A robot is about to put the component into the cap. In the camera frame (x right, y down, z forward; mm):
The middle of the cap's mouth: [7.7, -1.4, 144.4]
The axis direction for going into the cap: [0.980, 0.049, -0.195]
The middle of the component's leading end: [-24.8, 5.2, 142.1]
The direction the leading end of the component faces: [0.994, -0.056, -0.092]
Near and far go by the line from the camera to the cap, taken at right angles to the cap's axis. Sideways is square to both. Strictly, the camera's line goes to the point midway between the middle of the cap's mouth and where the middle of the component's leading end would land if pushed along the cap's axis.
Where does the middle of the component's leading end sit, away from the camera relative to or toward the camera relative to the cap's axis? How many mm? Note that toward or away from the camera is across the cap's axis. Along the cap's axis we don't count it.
toward, 8 mm

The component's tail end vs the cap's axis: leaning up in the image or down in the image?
down

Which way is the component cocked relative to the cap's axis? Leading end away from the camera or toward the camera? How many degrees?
away, 6°

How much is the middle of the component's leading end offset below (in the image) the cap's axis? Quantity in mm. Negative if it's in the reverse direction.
+8
